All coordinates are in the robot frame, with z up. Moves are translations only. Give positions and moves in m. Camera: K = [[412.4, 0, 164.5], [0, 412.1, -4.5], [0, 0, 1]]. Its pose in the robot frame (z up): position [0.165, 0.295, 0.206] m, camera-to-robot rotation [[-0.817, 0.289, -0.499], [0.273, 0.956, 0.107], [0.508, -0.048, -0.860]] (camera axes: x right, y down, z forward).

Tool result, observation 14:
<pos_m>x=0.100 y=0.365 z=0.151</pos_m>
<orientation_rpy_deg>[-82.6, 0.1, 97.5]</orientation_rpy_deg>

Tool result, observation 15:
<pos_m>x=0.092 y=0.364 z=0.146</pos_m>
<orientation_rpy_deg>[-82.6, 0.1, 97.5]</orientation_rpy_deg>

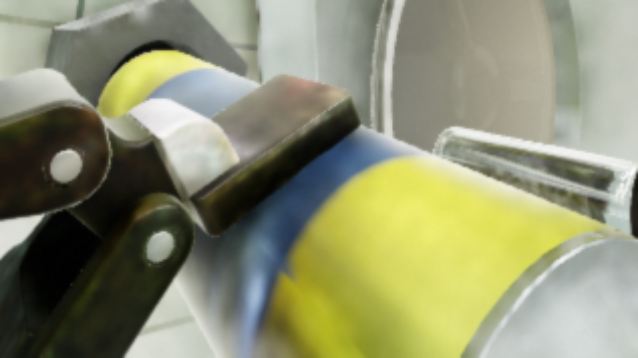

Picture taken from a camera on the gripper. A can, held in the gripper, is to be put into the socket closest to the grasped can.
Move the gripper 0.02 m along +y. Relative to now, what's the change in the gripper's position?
x=0.000 y=0.020 z=0.000

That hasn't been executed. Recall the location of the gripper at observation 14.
x=0.100 y=0.365 z=0.151

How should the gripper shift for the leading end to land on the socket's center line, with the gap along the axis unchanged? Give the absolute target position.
x=0.087 y=0.365 z=0.146
